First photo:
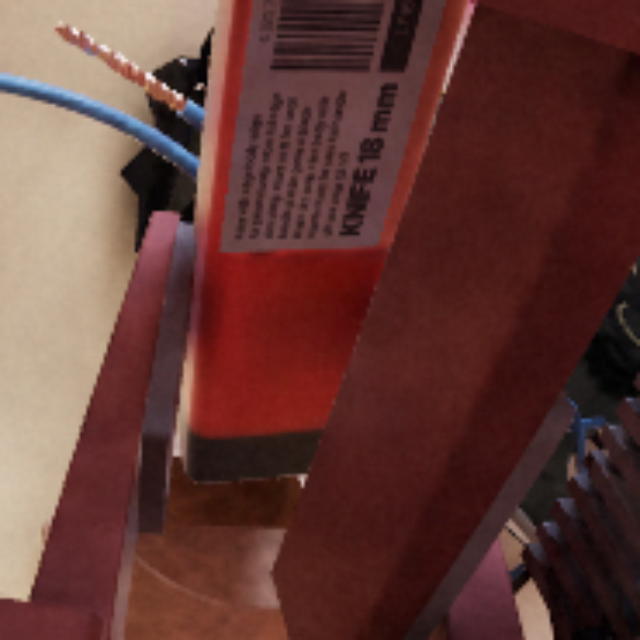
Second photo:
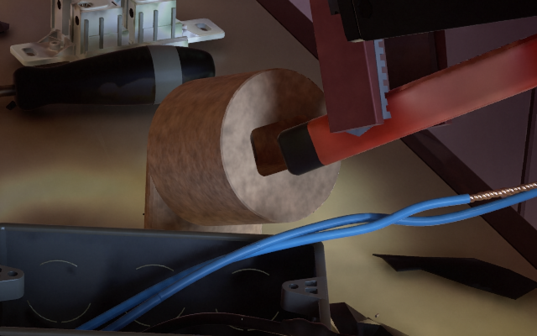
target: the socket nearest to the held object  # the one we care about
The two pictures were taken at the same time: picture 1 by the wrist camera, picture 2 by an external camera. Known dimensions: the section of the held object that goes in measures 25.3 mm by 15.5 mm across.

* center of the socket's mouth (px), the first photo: (237, 492)
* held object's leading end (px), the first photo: (250, 448)
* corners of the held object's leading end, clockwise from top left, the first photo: (176, 419), (309, 410), (326, 477), (187, 489)
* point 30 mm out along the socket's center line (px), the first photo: (288, 367)
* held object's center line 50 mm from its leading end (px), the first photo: (292, 240)
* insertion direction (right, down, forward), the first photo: [-0.32, 0.82, 0.47]
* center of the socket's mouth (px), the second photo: (283, 145)
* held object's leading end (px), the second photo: (302, 148)
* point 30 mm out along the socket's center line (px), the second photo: (341, 139)
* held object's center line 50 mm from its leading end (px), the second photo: (417, 104)
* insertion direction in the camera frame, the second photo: [-0.61, 0.05, 0.79]
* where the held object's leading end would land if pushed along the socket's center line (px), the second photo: (284, 150)
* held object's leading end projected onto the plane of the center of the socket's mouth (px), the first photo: (236, 485)
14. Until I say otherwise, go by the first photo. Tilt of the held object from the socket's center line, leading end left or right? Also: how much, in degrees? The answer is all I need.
right, 6 deg
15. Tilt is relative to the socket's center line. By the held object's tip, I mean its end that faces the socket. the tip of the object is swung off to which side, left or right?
right
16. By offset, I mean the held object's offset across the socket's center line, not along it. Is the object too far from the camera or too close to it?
Too far from the camera, by 1.6 mm.
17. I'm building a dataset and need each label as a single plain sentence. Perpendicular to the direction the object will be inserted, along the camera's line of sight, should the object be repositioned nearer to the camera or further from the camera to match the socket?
It should be repositioned nearer to the camera.
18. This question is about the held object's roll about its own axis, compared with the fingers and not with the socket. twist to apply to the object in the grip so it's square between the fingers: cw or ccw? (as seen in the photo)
cw
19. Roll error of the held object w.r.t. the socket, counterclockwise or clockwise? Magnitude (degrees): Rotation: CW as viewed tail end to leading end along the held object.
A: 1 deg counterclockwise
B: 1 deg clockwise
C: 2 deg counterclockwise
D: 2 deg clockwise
C
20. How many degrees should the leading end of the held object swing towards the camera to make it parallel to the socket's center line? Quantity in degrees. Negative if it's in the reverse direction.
15
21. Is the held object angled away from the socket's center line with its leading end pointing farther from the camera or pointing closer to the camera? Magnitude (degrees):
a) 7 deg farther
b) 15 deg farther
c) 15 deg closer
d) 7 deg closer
b
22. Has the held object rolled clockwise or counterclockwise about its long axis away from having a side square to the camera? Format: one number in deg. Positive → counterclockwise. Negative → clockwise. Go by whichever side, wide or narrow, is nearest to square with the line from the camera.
19
